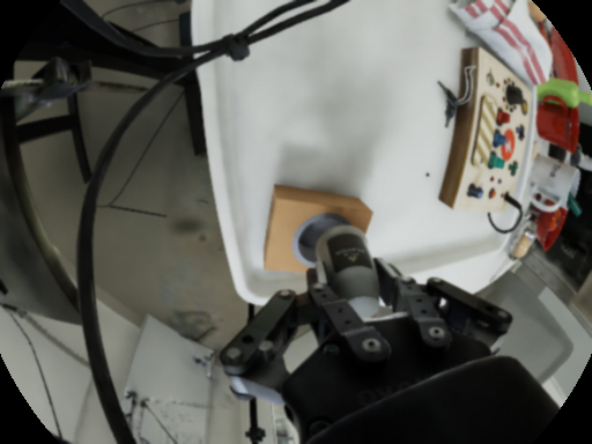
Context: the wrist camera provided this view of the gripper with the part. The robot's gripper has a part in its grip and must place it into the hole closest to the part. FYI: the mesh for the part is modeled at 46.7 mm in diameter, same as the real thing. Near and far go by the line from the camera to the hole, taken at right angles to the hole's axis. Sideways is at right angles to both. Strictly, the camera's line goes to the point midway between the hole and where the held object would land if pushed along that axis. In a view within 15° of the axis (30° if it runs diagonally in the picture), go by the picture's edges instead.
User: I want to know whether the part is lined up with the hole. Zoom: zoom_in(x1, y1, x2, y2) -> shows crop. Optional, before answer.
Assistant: zoom_in(260, 200, 420, 360)
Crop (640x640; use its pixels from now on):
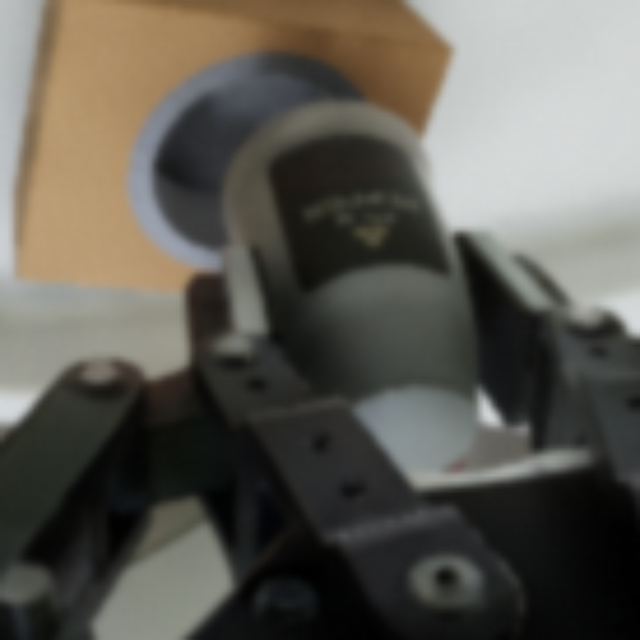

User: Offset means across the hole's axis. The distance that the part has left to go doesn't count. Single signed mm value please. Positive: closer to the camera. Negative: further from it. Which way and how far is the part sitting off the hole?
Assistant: -6.8

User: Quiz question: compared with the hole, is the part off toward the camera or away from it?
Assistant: Away from it

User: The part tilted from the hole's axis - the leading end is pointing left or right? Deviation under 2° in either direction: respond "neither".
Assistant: right

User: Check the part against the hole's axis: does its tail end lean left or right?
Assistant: left

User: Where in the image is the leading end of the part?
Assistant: [327, 191]

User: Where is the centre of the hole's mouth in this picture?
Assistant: [256, 170]

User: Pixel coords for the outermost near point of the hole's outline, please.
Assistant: [213, 89]

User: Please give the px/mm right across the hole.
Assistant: 4.5

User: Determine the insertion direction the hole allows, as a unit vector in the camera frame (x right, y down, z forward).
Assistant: [-0.14, -0.46, 0.88]

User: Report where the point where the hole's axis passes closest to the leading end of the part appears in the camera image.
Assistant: [267, 194]

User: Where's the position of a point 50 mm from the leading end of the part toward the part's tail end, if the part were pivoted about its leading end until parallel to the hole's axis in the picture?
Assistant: [411, 347]

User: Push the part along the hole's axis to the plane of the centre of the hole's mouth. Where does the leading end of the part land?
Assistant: [313, 167]
